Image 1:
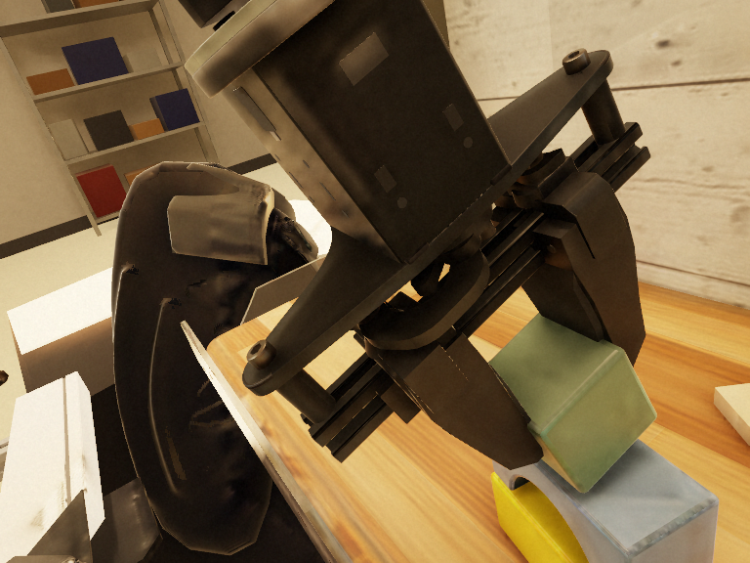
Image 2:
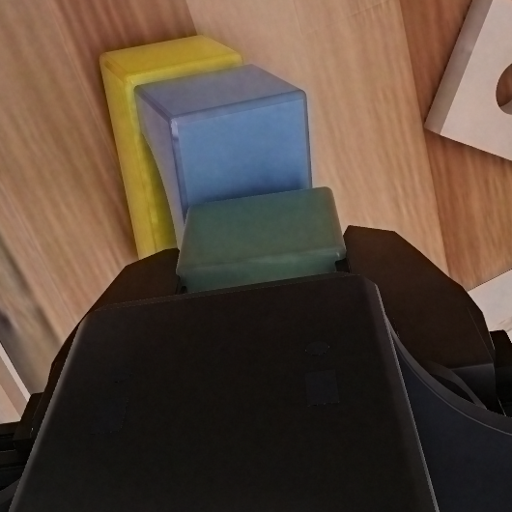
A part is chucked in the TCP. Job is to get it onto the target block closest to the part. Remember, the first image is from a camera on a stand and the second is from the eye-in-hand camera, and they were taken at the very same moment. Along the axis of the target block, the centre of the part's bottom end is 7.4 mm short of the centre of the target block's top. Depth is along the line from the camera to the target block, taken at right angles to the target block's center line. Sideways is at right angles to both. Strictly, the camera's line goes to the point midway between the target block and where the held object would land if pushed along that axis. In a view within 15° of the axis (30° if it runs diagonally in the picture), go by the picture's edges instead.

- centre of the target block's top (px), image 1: (582, 445)
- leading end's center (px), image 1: (581, 427)
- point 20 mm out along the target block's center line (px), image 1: (578, 391)
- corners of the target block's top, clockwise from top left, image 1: (481, 409), (552, 373), (722, 496), (627, 556)
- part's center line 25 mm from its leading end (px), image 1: (546, 374)
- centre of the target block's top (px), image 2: (255, 241)
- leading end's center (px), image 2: (269, 256)
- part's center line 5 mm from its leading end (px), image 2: (269, 267)
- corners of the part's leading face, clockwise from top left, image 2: (187, 202), (331, 183), (345, 305), (211, 323)
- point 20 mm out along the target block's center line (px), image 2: (294, 280)
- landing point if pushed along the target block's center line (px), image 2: (255, 242)
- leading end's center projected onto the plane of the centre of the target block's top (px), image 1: (582, 446)

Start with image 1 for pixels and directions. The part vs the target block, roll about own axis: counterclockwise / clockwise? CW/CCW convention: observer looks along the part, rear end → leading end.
counterclockwise

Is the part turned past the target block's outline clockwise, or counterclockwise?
counterclockwise

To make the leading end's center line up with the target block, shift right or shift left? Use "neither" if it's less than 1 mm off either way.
neither

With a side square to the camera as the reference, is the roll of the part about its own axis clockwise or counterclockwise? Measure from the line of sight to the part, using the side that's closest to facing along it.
counterclockwise

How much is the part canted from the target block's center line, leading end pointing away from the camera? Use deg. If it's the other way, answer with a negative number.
13.8

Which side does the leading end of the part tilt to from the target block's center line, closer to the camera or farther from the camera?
farther

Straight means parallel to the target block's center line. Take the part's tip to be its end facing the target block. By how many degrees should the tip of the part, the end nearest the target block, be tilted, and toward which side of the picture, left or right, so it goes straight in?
17.3° to the left

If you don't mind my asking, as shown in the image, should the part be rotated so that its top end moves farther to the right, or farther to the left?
Its top end should move 17.3° farther to the right.

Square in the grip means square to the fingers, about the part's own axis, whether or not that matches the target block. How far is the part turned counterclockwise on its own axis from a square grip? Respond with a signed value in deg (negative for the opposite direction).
-0.6

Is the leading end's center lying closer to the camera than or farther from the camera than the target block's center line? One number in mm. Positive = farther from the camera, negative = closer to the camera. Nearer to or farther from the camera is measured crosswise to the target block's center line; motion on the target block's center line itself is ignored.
-0.2
